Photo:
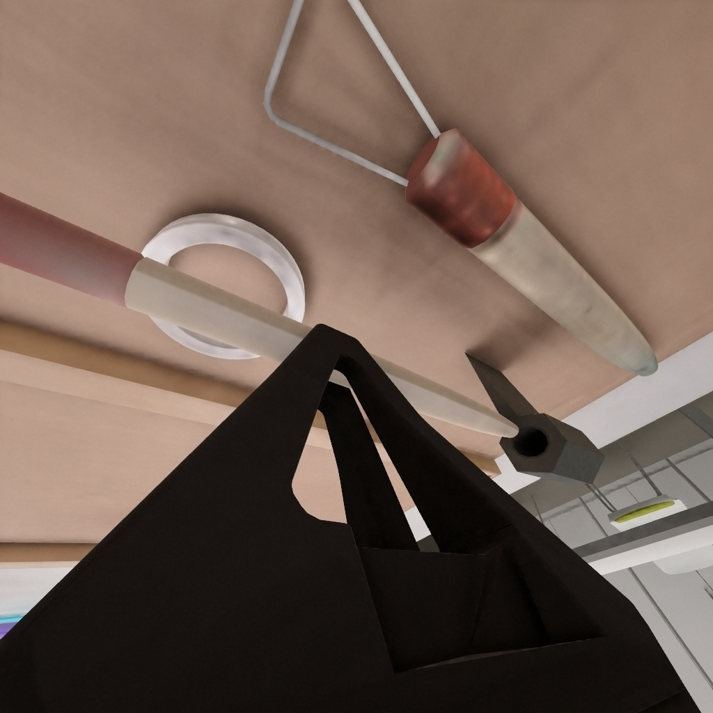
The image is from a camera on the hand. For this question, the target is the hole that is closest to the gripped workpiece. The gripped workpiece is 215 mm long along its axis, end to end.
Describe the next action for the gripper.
Swing the gripped workpiece's tail end 3° closer to the camera, pivoting on its leading end. Move the gripped workpiece 2 mm down in the image and 7 mm closer to the camera. Then guide it straight in.
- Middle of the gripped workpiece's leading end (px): (512, 431)
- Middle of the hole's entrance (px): (529, 442)
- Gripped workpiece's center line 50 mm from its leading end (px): (437, 401)
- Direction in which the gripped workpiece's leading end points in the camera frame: [0.83, 0.35, 0.43]
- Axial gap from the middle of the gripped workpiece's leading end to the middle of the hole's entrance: 3 mm
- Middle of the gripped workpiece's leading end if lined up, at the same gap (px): (526, 441)
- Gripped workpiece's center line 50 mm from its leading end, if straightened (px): (441, 405)
